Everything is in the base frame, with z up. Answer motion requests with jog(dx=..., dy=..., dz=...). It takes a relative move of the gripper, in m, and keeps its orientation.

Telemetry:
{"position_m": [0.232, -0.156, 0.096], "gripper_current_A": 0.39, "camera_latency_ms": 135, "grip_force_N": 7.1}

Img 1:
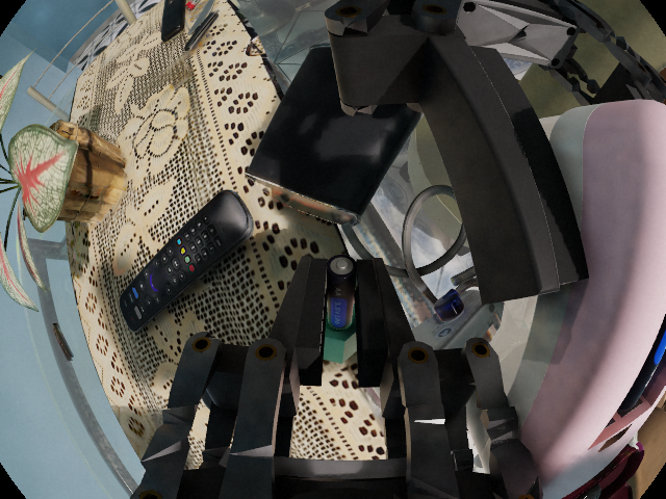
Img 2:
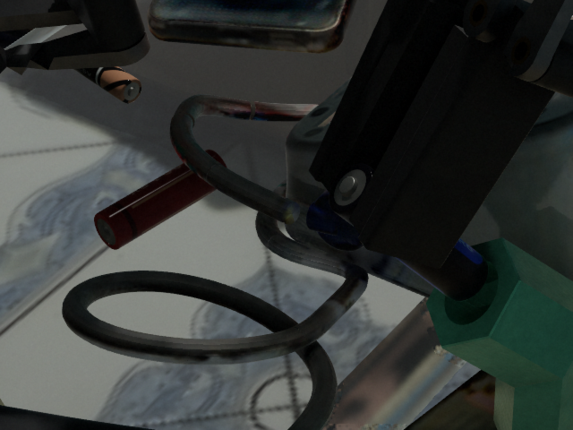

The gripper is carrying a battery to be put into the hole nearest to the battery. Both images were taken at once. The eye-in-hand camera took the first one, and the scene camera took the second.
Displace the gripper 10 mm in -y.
jog(dx=0.000, dy=-0.010, dz=0.000)
